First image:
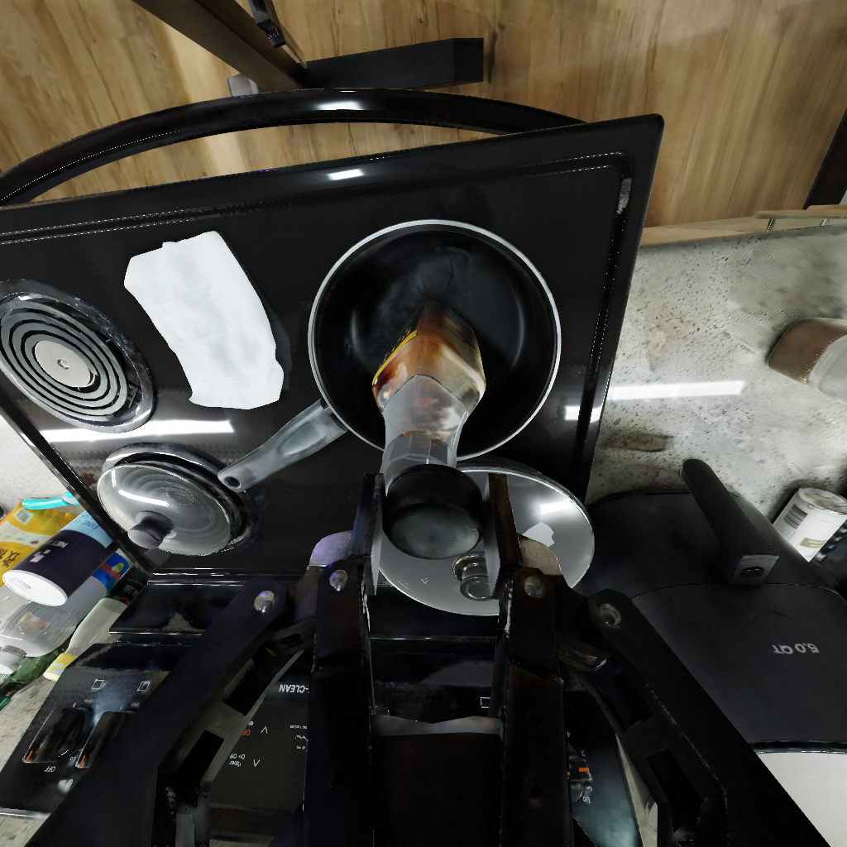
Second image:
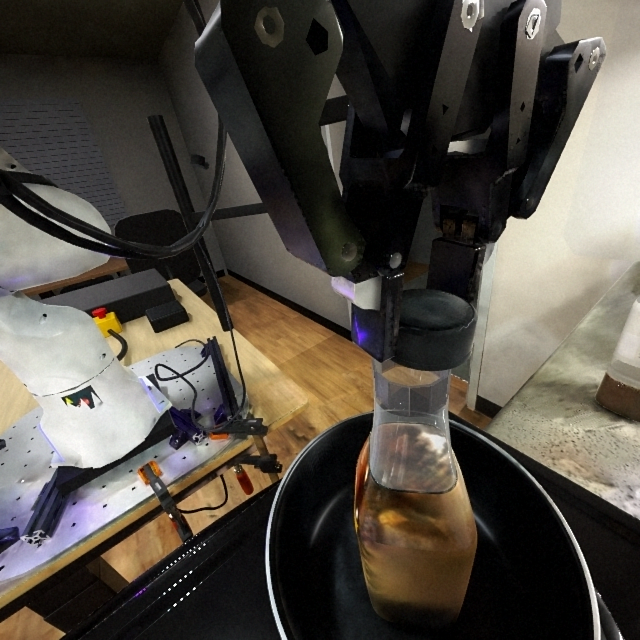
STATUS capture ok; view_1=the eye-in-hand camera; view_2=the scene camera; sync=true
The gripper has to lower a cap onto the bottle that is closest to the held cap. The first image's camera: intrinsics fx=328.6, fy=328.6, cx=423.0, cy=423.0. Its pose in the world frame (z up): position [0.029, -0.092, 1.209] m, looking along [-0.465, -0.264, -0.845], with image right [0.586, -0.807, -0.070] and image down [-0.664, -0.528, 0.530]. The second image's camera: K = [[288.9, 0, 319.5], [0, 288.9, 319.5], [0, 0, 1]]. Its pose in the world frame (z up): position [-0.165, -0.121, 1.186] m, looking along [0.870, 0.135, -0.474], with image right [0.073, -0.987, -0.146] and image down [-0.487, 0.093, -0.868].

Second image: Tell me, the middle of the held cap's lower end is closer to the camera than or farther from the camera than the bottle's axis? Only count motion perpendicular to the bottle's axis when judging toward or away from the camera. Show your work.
The second image: leading end at (422, 343), bottle at (409, 361)
The first image: leading end at (435, 494), bottle at (417, 484)
Let g be the gap along the axis, d the offset away from the second image's camera, and s the offset to the right in the second image
s ≈ 5.4 mm
In the second image it looks 8.3 mm out along the axis: 0.79 g + 0.61 d - 0.02 s = 8.3
In the first image it looks 3.5 mm out along the axis: 0.68 g - 0.54 d + 0.49 s = 3.5
Solving: g = 6.0 mm, d = 6.0 mm
Answer: farther
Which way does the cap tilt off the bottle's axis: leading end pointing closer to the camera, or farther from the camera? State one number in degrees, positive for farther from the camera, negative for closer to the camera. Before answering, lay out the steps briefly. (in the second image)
If it were straight, the cap would be seen about 56° from end-on
It's seen about 54° from end-on
Its back end leans 56 - 54 = 2° closer to the camera, so its leading end points farther from the camera
Answer: 2
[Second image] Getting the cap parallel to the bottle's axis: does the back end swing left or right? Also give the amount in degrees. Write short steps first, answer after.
Leading end at (422, 343)
10 mm back along its center line: (424, 325)
If it were straight, that would be at (423, 325)
The difference has a component of 1.4 px right
At about 2.43 px/mm, that's 1.4 / 2.43 = 0.6 mm
Its back end leans asin(0.6 / 10) = 3° that way, so its leading end points left
Answer: left, 3°
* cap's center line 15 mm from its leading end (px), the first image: (433, 524)
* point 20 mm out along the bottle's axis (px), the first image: (412, 519)
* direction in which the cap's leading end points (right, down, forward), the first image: [0.06, -0.59, 0.81]
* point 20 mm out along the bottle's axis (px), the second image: (409, 323)
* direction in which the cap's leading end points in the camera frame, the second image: [0.10, 0.85, 0.52]
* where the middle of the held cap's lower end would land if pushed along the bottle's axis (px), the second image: (422, 354)
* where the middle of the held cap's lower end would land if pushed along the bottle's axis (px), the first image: (435, 485)
